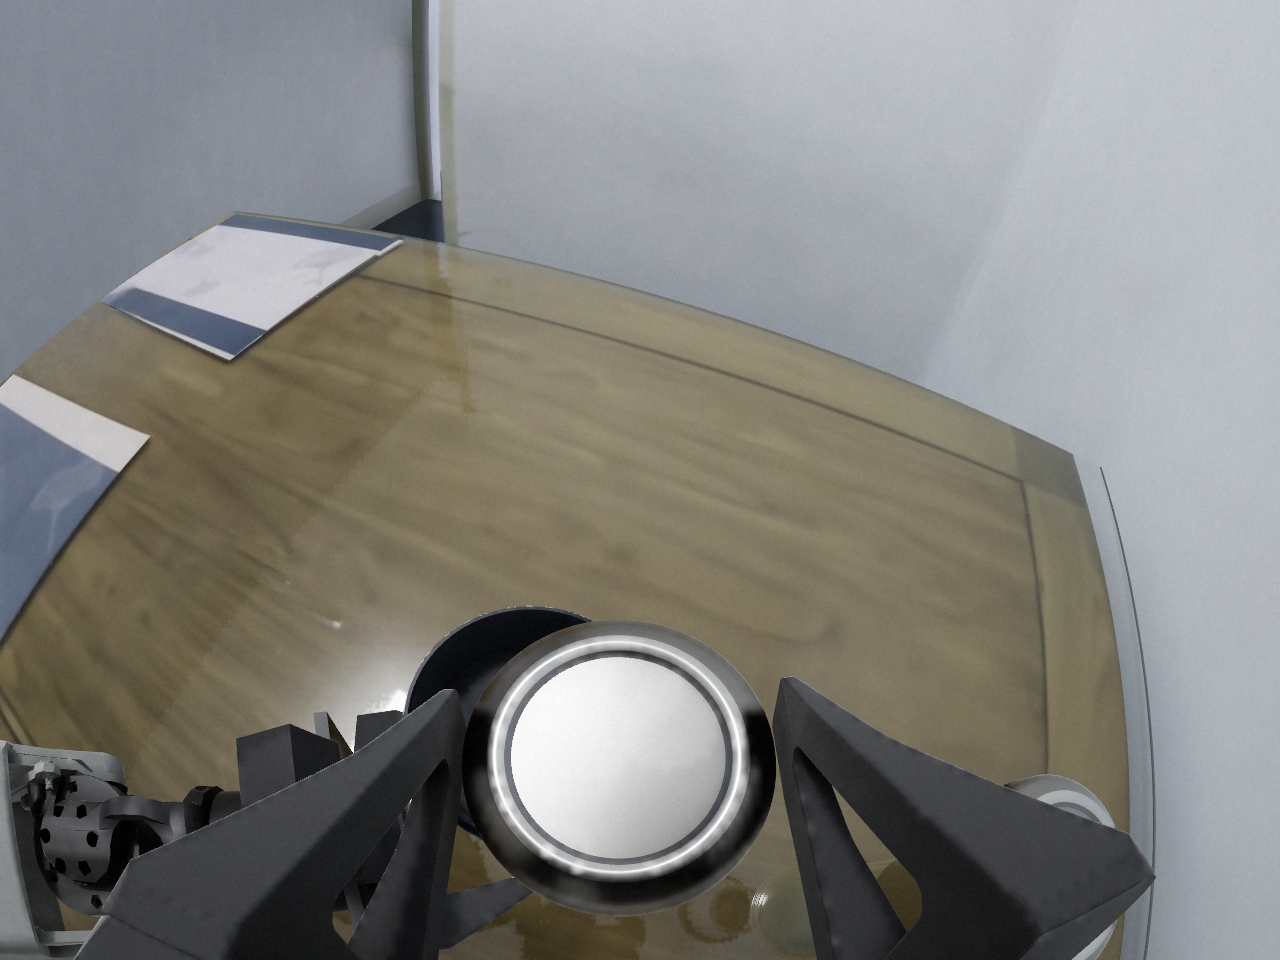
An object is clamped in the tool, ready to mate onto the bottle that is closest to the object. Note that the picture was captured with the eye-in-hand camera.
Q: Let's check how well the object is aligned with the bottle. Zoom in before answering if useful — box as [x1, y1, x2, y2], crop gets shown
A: [280, 170, 1070, 960]
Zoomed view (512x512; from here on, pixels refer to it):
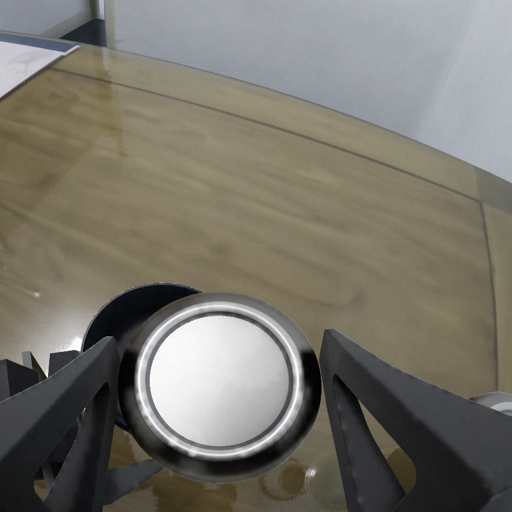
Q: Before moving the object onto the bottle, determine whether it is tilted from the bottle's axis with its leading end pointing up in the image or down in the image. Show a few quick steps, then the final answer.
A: Leading end at (219, 386)
10 mm back along its center line: (219, 379)
If it were straight, that would be at (222, 379)
The difference has a component of 0.9 px down in the image
At about 3.18 px/mm, that's 0.9 / 3.18 = 0.3 mm
Its rear end leans asin(0.3 / 10) = 2° that way, so its leading end points up in the image
Answer: Up
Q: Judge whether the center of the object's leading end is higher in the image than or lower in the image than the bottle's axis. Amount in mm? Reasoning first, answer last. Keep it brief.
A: Leading end at (219, 386), bottle at (162, 355)
Gap along the axis ≈ 5.8 mm
Pushed straight on, it lands at (218, 390)
Its miss has a component of 31.2 px down in the image
Scale that way ≈ 2.77 px/mm
Offset = 31.2 / 2.77 = 11.3 mm
Answer: Lower, 11.3 mm
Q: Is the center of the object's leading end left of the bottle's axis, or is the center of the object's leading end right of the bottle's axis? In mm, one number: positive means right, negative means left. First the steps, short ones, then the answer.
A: Leading end at (219, 386), bottle at (162, 355)
Gap along the axis ≈ 5.8 mm
Pushed straight on, it lands at (218, 390)
Its miss has a component of 57.8 px right
Scale that way ≈ 2.97 px/mm
Offset = 57.8 / 2.97 = 19.5 mm
Answer: 19.5
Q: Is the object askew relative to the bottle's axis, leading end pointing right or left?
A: Right
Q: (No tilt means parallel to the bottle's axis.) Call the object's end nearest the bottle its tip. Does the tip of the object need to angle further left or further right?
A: Further left
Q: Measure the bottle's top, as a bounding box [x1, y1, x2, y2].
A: [80, 282, 247, 439]
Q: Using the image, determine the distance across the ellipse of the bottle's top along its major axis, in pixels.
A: 169 px
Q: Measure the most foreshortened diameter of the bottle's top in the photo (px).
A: 156 px
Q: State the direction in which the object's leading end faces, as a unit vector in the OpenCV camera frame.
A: [-0.02, 0.65, 0.76]
